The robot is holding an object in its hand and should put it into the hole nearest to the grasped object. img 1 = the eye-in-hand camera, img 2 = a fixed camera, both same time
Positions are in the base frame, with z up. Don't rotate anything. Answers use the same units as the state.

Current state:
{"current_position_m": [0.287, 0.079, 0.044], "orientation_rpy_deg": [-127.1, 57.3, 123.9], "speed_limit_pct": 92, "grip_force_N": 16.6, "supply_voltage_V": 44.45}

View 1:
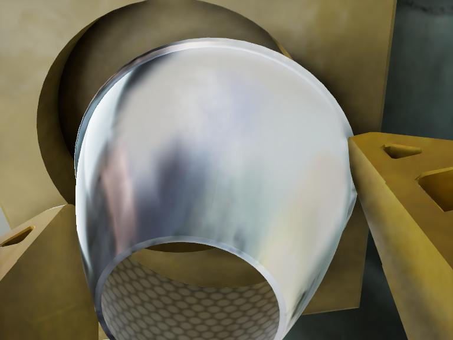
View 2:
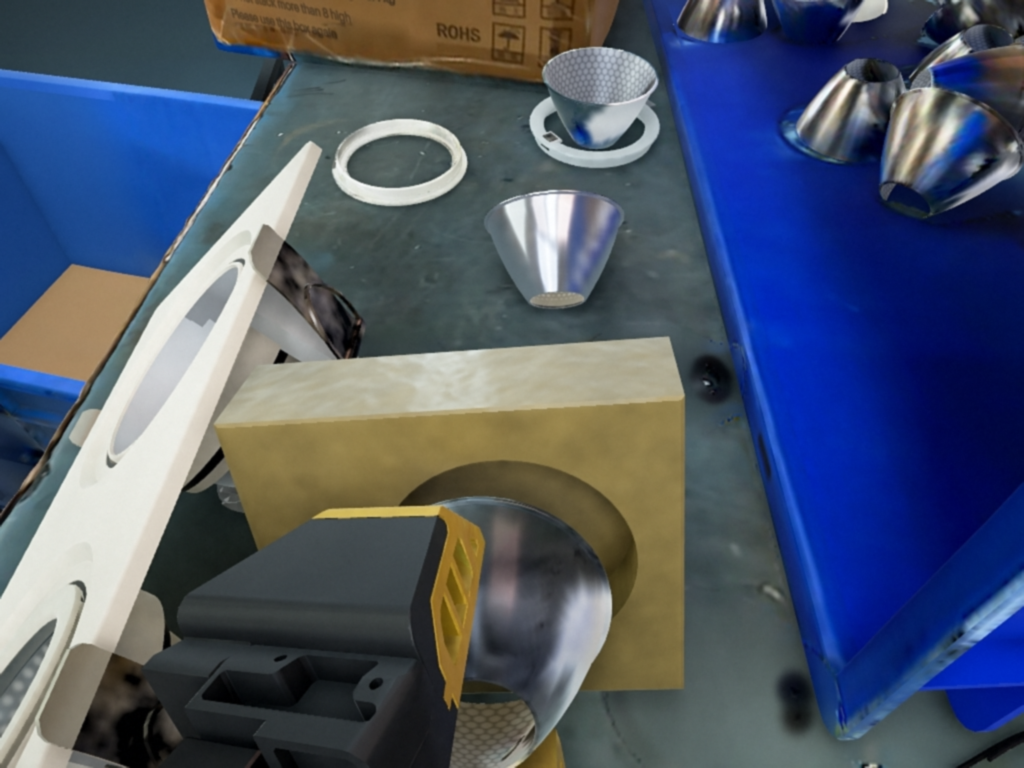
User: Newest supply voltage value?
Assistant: 44.45 V
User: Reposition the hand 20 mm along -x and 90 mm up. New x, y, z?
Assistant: [0.267, 0.079, 0.134]
